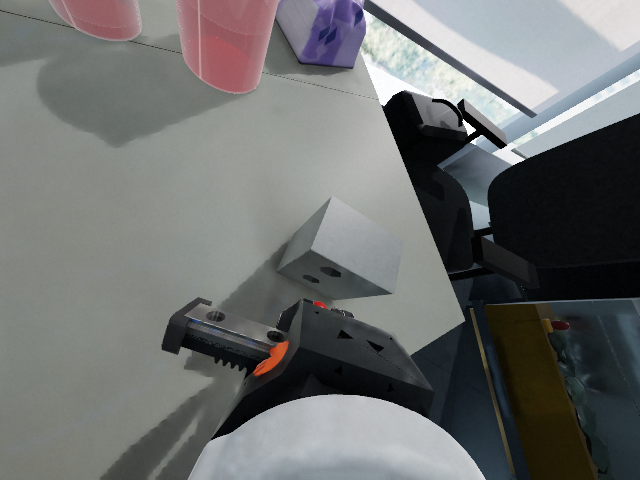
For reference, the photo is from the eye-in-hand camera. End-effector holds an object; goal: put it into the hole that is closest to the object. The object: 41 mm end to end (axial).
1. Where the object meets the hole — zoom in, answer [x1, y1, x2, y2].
[270, 250, 370, 350]
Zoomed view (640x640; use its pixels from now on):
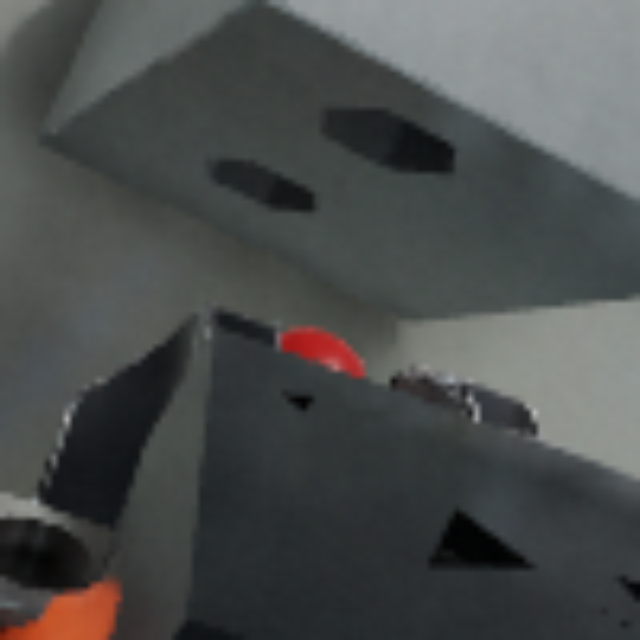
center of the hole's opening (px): (385, 140)
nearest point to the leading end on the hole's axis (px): (322, 327)
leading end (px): (322, 333)
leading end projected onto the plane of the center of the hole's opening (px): (384, 149)
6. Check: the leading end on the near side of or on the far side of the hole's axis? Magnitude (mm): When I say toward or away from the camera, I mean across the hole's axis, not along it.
Can't tell exactly from this view: somewhere between 1 mm to the near side and 9 mm to the far side. A closer look or another angle would help.
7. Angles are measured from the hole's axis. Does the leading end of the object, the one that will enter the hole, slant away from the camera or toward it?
away
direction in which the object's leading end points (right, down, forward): [0.27, -0.81, 0.53]
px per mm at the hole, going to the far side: 2.9
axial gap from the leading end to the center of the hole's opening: 23 mm
